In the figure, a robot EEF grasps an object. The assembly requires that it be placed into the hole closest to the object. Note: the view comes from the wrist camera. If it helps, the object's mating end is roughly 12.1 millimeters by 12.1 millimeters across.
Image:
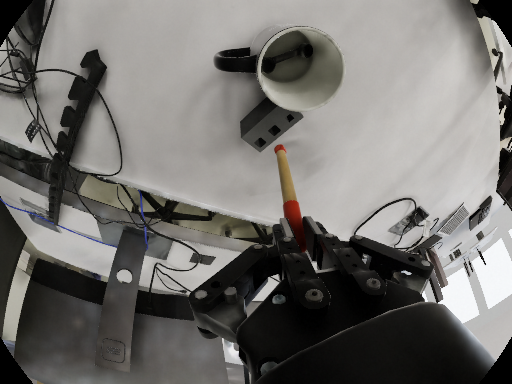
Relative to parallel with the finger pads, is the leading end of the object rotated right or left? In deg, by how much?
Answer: 0°
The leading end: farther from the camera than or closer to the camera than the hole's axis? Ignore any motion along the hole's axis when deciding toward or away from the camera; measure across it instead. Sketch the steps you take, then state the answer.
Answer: Leading end at (279, 147), hole at (274, 130)
Gap along the axis ≈ 27.8 mm
Pushed straight in, it lands at (276, 135)
Its miss has a component of 4.9 px farther from the camera
Scale that way ≈ 0.64 px/mm
Offset = 4.9 / 0.64 = 7.7 mm
Final answer: farther
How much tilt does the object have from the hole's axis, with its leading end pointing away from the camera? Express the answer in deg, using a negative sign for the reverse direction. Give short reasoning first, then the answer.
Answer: Leading end at (279, 147)
50 mm back along its center line: (285, 176)
If it were straight, that would be at (288, 175)
The difference has a component of 0.6 px farther from the camera
At about 0.68 px/mm, that's 0.6 / 0.68 = 0.9 mm
Its back end leans asin(0.9 / 50) = 1° that way, so its leading end points closer to the camera
Final answer: -1
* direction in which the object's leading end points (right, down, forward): [-0.04, -0.76, 0.64]
